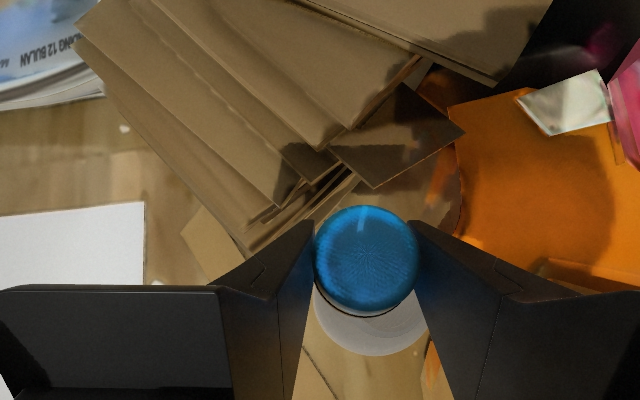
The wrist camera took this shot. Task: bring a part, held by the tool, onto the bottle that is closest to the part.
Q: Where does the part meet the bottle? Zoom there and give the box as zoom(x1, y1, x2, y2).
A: zoom(210, 130, 460, 380)
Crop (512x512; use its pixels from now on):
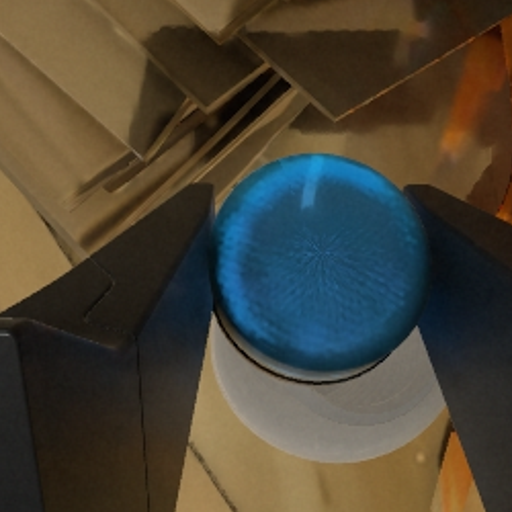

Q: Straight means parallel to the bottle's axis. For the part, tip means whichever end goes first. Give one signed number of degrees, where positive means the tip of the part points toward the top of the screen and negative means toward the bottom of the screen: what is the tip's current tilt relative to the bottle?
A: -12

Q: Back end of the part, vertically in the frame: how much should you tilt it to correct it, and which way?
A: 12°, down

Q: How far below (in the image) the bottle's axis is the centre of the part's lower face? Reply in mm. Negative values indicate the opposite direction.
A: -9

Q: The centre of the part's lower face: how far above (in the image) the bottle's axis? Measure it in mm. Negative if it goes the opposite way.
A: 9
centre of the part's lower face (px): (308, 280)
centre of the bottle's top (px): (365, 336)
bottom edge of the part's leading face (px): (314, 388)
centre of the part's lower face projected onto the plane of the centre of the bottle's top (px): (300, 282)
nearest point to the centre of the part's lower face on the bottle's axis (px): (383, 341)
